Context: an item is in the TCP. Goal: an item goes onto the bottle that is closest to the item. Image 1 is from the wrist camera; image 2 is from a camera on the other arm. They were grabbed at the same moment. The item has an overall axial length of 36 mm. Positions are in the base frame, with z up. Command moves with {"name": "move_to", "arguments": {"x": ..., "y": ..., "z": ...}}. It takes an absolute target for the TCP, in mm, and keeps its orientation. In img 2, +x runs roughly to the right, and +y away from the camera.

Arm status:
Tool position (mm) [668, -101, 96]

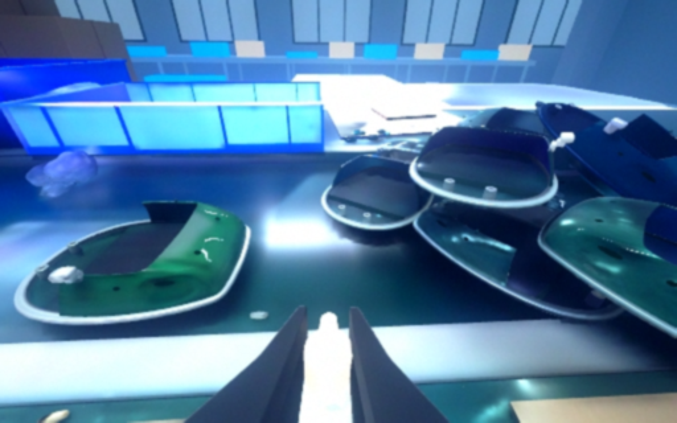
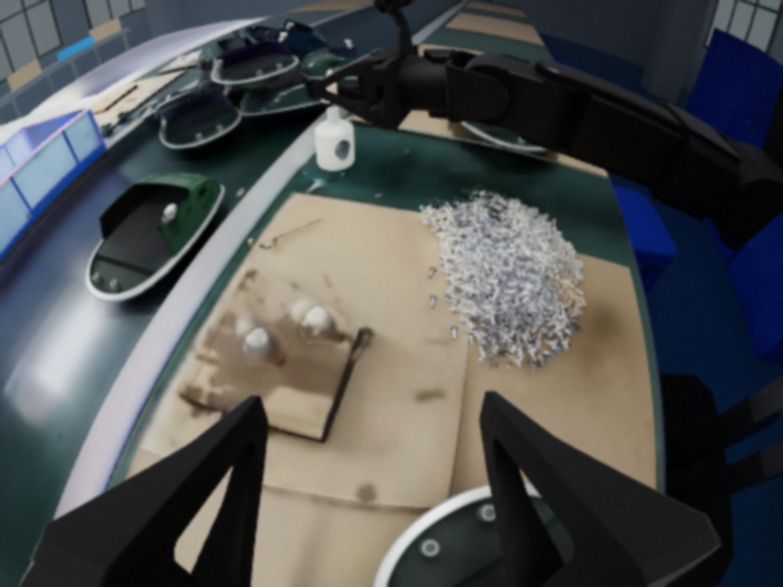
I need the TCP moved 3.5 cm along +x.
{"name": "move_to", "arguments": {"x": 703, "y": -101, "z": 96}}
